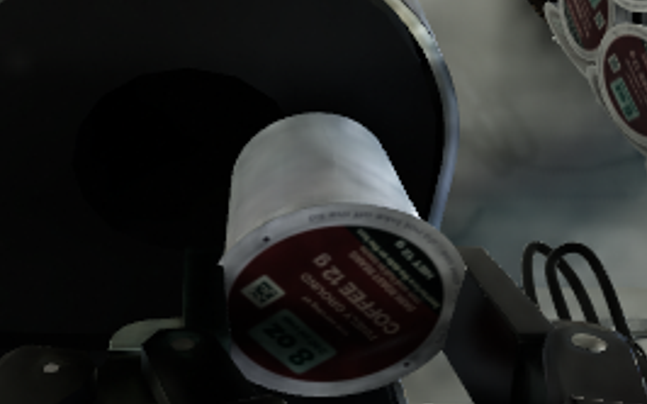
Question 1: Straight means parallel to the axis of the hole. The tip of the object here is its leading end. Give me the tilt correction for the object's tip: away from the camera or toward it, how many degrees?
Toward the camera, 4°
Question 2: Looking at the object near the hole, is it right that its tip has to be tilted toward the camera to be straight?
Yes
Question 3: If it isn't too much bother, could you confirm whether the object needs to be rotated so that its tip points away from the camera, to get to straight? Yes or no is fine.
No
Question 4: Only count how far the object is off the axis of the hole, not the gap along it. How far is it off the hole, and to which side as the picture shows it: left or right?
28.7 mm to the right
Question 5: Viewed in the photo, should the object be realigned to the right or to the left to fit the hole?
Left
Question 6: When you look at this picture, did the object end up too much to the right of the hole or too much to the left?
right
